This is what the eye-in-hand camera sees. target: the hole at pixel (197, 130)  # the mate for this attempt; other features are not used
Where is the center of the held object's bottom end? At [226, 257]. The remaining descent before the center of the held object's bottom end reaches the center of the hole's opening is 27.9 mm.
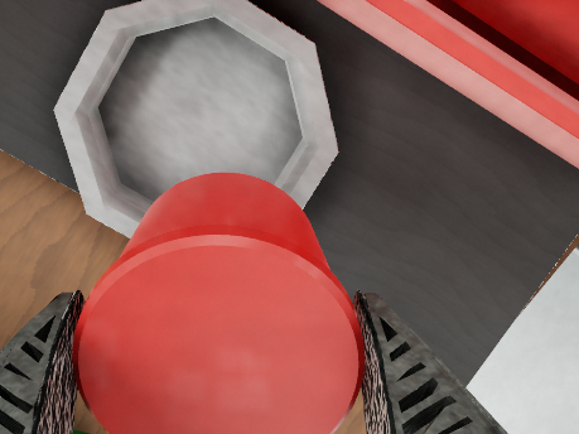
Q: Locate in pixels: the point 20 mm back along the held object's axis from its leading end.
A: [222, 317]
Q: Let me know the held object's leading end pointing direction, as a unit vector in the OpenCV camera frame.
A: [-0.02, -0.44, 0.90]
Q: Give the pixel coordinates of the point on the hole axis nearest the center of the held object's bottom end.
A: [188, 152]
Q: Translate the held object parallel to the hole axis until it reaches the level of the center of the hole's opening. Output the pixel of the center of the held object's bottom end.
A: [228, 219]
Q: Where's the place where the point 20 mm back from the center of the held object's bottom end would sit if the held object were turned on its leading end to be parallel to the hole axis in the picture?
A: [223, 295]
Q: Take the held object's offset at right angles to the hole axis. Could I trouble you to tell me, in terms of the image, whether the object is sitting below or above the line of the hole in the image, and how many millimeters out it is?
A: Below, 18.5 mm
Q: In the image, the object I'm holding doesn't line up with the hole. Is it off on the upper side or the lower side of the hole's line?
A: lower
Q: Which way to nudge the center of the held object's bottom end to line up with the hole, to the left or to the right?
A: Left
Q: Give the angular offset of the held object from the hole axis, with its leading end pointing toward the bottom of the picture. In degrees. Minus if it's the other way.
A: -10
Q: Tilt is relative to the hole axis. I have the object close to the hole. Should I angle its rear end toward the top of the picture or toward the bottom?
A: Top
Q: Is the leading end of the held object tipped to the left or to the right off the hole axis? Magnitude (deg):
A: Right, 1 degree
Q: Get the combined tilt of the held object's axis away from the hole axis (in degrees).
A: 10 degrees
